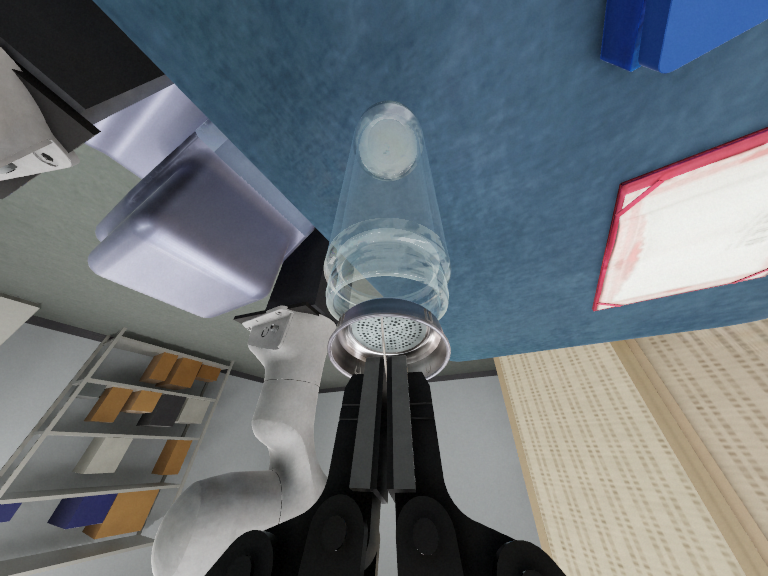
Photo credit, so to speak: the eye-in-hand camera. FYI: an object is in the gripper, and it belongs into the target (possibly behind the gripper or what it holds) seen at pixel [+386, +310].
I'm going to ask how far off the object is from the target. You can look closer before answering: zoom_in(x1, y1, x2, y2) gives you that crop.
zoom_in(260, 190, 460, 390)
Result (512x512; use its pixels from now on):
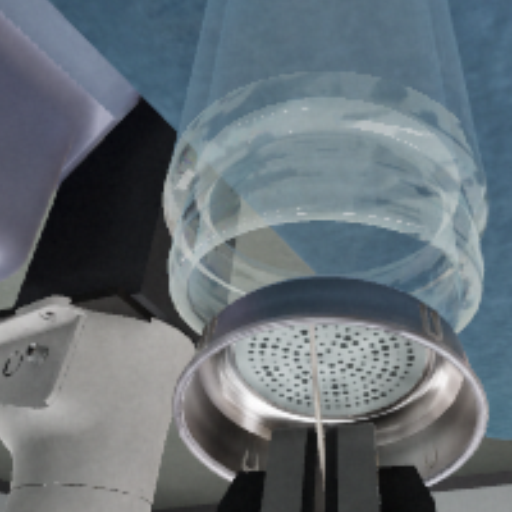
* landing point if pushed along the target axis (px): (331, 314)
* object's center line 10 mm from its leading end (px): (329, 402)
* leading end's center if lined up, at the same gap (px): (324, 351)
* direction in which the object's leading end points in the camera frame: [0.04, -0.63, 0.77]

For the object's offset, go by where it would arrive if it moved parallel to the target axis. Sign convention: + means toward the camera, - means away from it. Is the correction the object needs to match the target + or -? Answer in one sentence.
The correction is +.

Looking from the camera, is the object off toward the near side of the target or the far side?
Far side

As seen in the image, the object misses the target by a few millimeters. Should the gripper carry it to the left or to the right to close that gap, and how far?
To the left, 1.2 mm
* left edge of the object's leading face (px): (214, 353)
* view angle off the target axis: 60.0 degrees
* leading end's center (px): (330, 357)

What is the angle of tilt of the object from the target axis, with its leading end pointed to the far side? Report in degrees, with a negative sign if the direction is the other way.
15.1

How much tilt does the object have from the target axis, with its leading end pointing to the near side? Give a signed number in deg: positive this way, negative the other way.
-15.1
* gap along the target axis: 9.1 mm
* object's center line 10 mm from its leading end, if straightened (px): (330, 409)
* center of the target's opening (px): (325, 307)
